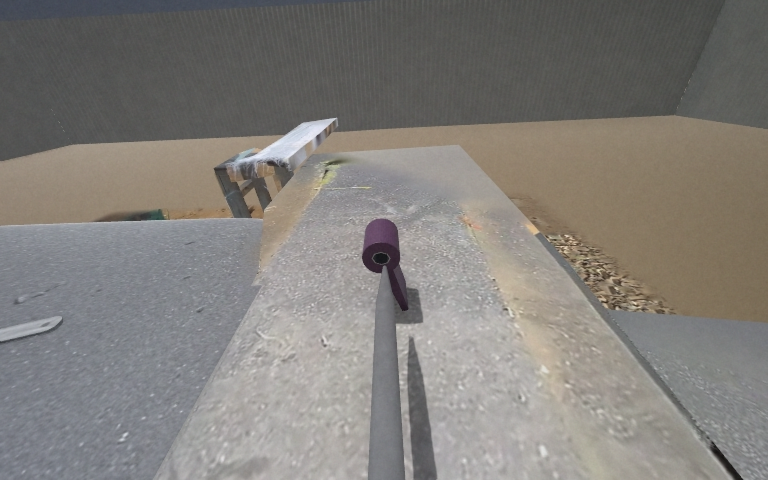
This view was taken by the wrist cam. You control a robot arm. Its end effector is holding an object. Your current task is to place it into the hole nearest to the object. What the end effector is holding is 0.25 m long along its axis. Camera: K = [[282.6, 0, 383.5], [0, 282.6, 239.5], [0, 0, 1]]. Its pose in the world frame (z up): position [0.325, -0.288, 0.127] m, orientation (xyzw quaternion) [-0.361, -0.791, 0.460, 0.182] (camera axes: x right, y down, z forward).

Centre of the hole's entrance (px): [381, 258]
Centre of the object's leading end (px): [384, 267]
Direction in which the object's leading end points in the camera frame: [0.00, -0.52, 0.86]
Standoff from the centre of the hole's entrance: 10.3 mm
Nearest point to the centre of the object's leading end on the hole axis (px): [381, 269]
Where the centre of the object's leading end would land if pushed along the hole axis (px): [384, 255]
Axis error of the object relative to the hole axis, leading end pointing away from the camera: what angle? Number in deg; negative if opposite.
0
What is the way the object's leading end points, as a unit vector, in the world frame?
[-0.74, -0.67, 0.01]
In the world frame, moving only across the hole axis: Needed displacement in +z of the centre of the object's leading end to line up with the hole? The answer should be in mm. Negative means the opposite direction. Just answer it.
-1.7
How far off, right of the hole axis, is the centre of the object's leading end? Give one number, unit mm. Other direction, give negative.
1.9
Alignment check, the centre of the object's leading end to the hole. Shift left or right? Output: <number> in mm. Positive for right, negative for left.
-1.9
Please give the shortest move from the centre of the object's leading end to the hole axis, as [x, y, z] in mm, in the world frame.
[1.4, -1.5, -1.7]
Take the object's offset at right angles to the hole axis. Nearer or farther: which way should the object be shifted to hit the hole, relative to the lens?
Farther
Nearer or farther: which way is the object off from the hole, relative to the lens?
Nearer
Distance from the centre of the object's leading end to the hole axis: 2.6 mm
